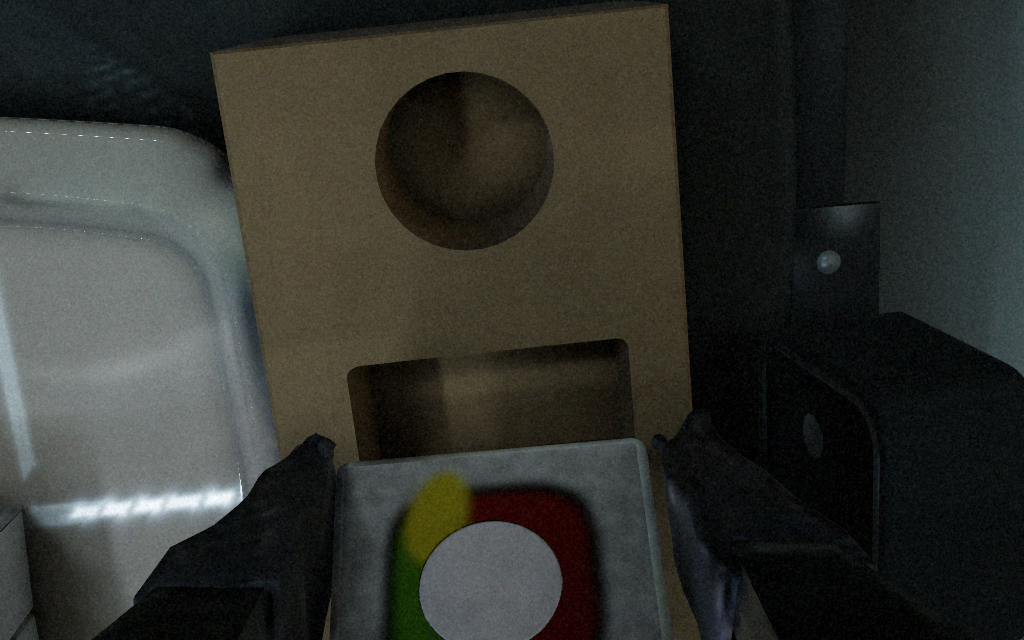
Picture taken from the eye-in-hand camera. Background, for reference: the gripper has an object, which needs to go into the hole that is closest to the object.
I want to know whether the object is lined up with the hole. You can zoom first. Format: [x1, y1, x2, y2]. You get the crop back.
[170, 60, 750, 640]
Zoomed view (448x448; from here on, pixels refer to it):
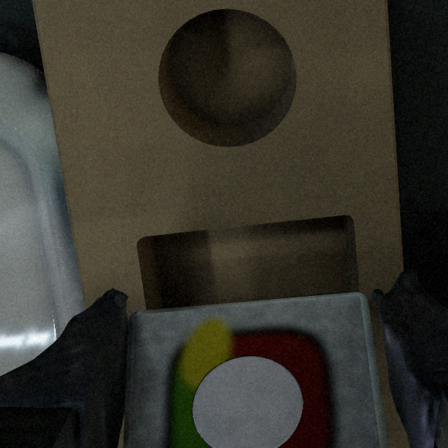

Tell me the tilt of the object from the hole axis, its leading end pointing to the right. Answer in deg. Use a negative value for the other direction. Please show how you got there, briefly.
Leading end at (253, 332)
10 mm back along its center line: (255, 387)
If it were straight, that would be at (253, 360)
The difference has a component of 0.9 px to the right
At about 6.4 px/mm, that's 0.9 / 6.4 = 0.1 mm
Its back end leans asin(0.1 / 10) = 1° that way, so its leading end points to the left
Final answer: -1

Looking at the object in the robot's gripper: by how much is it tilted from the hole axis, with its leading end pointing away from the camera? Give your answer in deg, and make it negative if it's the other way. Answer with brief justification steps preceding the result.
Leading end at (253, 332)
10 mm back along its center line: (255, 387)
If it were straight, that would be at (253, 360)
The difference has a component of 32.3 px further from the camera
At about 5.79 px/mm, that's 32.3 / 5.79 = 5.6 mm
Its back end leans asin(5.6 / 10) = 34° that way, so its leading end points nearer to the camera
Final answer: -34

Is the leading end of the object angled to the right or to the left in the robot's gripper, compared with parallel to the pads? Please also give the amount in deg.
0°

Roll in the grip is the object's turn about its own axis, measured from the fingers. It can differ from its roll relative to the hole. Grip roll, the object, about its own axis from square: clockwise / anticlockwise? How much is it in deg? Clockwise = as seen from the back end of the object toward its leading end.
anticlockwise, 3°

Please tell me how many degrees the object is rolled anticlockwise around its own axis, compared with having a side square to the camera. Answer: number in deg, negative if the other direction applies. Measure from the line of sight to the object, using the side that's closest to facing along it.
4

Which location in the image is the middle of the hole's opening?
(251, 286)

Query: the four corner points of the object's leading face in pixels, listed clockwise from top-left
(127, 308), (366, 287), (366, 355), (152, 372)

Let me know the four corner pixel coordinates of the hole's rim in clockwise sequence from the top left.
(135, 236), (353, 214), (362, 334), (153, 356)

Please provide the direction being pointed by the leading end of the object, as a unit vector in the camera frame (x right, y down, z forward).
[-0.04, -0.77, 0.64]

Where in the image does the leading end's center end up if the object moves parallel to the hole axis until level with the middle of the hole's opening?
(251, 286)

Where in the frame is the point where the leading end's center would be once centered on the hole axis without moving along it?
(252, 333)

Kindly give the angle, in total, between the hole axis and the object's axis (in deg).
34°
